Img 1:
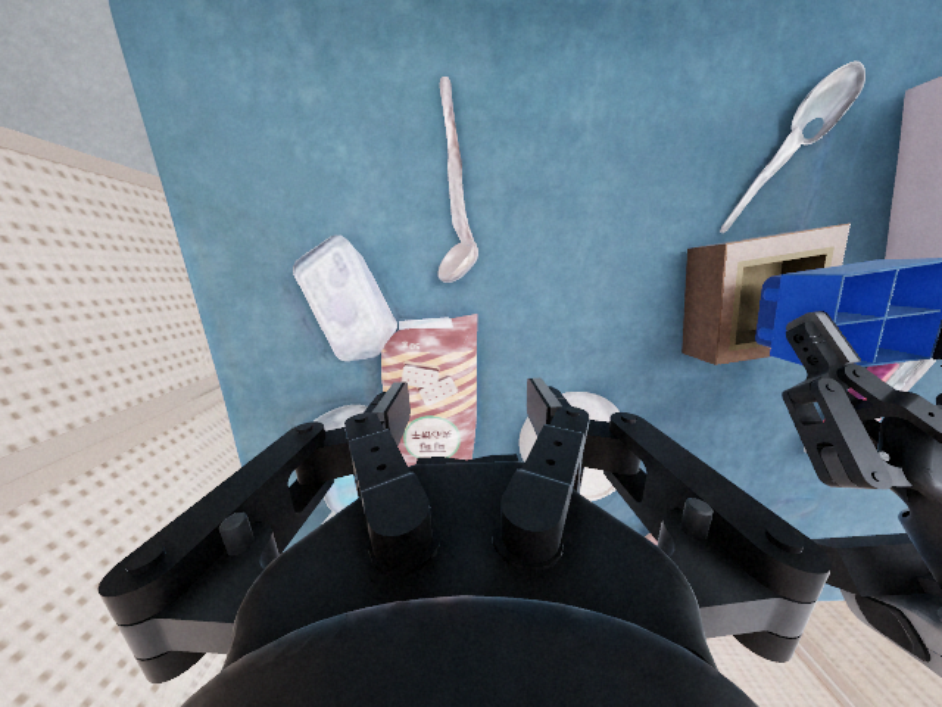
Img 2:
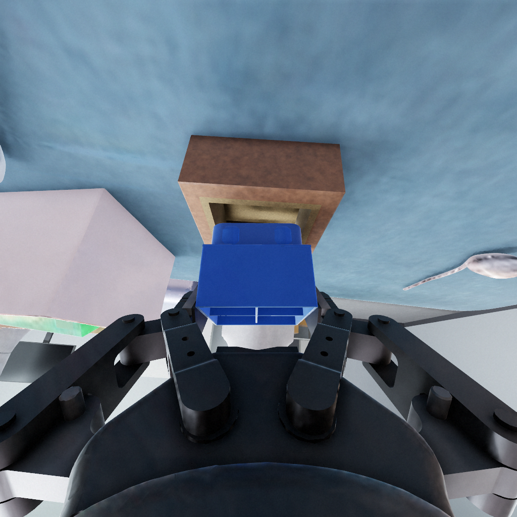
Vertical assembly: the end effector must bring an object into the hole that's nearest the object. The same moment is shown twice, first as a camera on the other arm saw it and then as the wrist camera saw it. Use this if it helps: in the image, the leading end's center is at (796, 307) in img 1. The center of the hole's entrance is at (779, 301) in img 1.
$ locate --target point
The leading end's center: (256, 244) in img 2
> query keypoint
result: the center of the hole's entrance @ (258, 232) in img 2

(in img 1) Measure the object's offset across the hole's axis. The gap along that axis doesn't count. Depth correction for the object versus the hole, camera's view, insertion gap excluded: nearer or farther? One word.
nearer

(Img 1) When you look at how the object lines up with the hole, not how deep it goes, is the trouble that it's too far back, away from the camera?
Yes

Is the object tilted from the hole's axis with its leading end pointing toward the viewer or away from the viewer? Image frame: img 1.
Away

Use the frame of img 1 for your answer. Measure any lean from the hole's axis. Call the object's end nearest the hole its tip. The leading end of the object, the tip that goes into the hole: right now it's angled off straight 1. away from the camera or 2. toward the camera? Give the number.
1

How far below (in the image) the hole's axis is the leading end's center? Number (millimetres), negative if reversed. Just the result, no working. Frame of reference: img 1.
3.9

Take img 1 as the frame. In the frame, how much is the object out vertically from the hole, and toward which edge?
3.9 mm, toward the bottom edge

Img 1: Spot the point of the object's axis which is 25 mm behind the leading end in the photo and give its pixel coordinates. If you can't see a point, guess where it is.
(833, 312)

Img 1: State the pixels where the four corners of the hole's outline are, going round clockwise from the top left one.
(743, 267), (826, 253), (812, 333), (735, 345)

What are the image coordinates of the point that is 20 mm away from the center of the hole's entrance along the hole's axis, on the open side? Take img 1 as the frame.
(806, 303)

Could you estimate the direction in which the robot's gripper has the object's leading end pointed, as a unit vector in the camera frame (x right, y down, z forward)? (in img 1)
[0.06, -0.29, 0.96]

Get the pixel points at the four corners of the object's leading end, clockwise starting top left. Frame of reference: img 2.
(211, 222), (302, 222), (289, 260), (223, 260)

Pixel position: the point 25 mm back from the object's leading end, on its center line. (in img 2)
(256, 275)

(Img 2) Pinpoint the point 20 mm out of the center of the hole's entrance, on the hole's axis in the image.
(257, 255)

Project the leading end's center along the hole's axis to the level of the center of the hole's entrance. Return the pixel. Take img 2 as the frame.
(257, 230)

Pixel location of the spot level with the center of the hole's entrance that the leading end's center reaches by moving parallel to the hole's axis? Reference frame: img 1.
(779, 306)
